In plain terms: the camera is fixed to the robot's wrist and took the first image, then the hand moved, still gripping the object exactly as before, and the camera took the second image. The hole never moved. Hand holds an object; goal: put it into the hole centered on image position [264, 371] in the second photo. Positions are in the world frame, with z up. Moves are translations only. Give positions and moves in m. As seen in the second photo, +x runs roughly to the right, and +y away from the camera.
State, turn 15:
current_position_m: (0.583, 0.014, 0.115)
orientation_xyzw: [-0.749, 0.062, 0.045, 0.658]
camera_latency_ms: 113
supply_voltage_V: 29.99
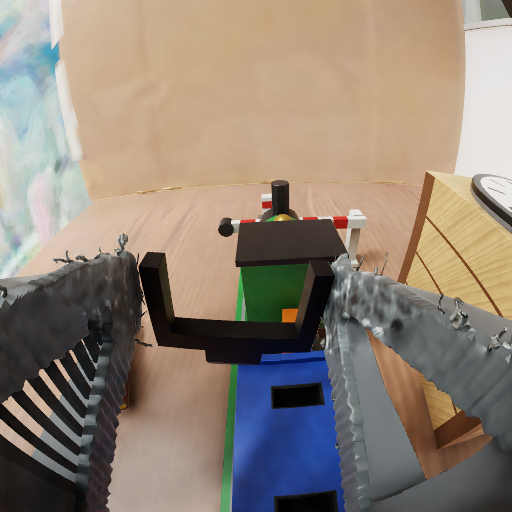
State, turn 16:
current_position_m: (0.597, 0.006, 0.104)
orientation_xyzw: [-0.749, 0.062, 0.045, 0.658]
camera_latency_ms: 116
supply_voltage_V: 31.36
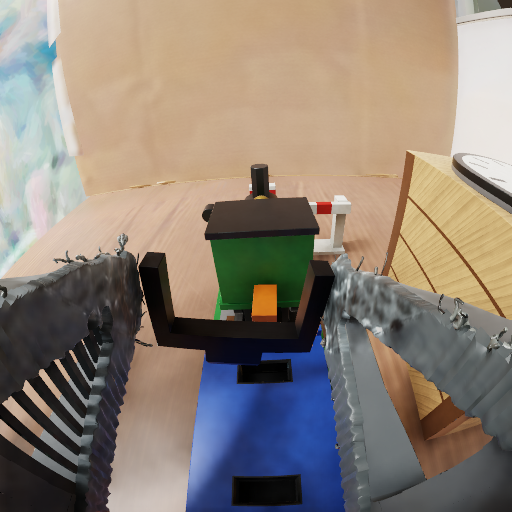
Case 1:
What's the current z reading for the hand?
0.104 m
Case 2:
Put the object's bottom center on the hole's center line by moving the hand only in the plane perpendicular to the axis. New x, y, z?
(0.608, 0.009, 0.104)
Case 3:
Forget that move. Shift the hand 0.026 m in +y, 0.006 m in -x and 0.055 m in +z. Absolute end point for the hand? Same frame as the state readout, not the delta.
(0.591, 0.032, 0.159)
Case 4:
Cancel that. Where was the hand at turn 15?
(0.583, 0.014, 0.115)
